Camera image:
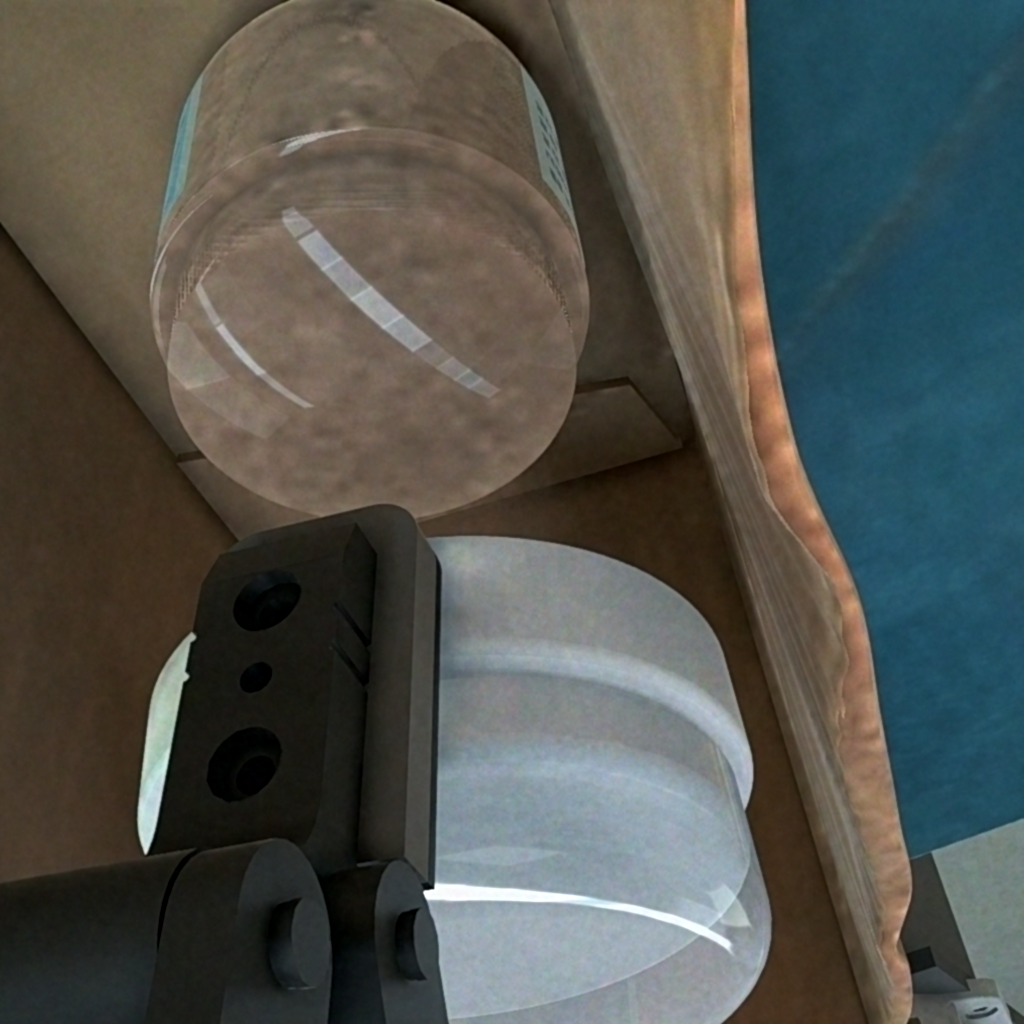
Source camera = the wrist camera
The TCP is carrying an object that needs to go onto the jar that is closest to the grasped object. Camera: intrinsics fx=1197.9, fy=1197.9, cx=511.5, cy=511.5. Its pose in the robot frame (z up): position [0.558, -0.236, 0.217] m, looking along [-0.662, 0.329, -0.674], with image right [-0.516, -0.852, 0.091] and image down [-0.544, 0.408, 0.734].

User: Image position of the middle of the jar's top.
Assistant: (376, 386)

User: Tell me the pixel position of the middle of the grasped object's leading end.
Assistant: (445, 724)

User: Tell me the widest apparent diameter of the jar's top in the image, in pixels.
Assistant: 408 px

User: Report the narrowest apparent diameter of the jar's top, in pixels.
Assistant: 310 px

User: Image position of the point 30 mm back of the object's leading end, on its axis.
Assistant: (464, 961)

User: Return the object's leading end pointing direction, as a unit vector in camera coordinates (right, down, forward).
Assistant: [-0.11, -0.73, 0.67]

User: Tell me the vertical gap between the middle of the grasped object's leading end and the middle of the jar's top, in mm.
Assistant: 55.9 mm

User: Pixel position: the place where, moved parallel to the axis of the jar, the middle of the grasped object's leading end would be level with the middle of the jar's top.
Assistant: (426, 418)

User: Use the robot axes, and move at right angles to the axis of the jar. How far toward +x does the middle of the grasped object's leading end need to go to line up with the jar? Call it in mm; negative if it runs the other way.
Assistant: 9.9

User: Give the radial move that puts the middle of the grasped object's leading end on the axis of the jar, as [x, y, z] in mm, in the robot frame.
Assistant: [9.9, 2.4, 0.0]

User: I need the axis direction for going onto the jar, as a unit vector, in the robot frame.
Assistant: [0.00, 0.00, -1.00]

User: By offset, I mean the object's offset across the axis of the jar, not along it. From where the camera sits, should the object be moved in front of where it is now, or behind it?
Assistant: in front

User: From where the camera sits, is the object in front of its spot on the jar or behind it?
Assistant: behind

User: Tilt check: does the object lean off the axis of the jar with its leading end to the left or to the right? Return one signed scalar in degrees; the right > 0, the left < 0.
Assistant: -1
